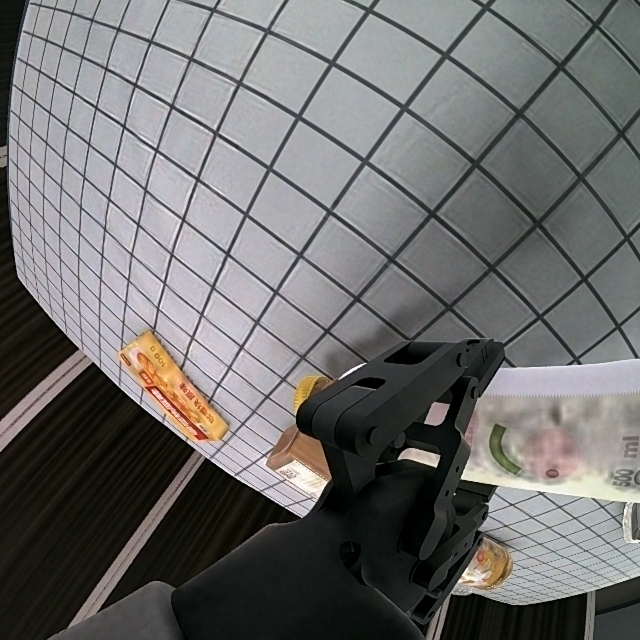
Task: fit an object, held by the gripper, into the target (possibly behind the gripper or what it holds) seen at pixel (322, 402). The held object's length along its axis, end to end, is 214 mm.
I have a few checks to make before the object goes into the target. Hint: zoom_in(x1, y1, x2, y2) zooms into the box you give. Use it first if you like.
zoom_in(240, 270, 510, 540)
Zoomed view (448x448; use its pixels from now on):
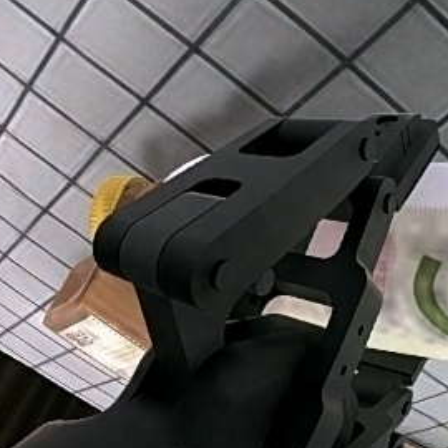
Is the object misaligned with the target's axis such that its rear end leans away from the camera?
no
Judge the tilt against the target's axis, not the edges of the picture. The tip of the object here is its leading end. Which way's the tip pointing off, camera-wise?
Away from the camera.
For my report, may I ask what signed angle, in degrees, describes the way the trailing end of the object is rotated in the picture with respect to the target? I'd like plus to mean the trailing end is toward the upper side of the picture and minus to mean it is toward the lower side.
-4°
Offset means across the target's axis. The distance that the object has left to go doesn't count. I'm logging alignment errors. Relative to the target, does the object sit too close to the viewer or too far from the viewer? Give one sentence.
It sits too close to the viewer.
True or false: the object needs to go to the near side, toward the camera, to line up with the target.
False
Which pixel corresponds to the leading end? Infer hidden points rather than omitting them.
(139, 223)
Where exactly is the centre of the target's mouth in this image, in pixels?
(136, 219)
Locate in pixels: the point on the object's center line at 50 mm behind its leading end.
(237, 238)
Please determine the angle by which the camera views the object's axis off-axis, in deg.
47°
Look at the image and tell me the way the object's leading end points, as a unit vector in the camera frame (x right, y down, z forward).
[-0.71, 0.06, 0.70]
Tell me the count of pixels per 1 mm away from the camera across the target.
1.0
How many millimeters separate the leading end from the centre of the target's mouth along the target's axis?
6.7 mm
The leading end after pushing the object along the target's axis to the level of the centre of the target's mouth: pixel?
(125, 223)
